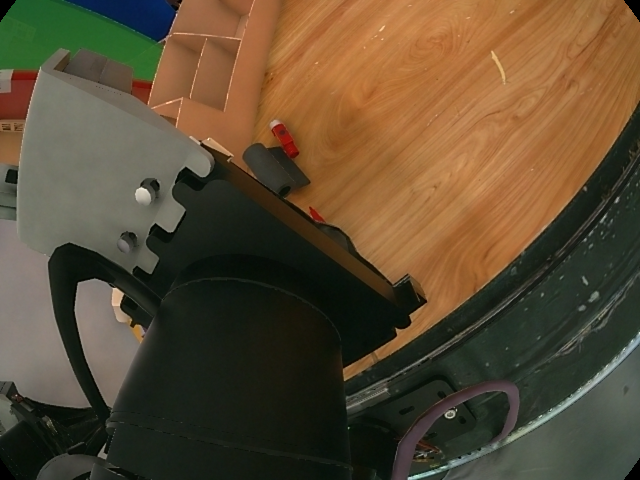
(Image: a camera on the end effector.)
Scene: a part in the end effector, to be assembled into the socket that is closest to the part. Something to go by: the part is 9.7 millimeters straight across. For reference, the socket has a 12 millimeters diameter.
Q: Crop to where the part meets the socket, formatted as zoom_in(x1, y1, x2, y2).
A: zoom_in(250, 140, 350, 240)
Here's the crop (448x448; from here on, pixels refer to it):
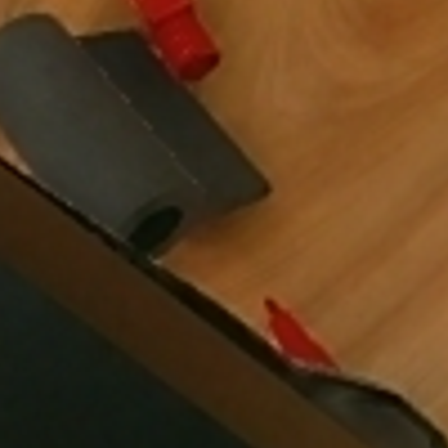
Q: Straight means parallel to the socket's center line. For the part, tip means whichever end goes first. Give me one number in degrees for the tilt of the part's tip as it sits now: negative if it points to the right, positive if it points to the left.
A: -6°
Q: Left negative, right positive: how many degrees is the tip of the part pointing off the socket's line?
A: 6°
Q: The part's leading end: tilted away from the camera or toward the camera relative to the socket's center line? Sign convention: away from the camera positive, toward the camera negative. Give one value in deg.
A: 15
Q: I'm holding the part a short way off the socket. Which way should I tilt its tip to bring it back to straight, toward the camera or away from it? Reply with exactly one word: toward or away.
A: toward
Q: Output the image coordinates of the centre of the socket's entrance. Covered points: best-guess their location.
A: (154, 230)
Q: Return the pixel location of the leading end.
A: (266, 298)
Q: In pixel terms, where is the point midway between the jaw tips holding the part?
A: (317, 406)
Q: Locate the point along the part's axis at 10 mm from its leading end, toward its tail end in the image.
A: (294, 340)
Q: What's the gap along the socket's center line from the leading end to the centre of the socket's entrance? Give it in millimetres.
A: 24 mm
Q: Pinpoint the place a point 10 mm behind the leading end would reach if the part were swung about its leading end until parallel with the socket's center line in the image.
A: (303, 342)
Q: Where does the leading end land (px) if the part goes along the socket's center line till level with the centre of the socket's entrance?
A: (186, 199)
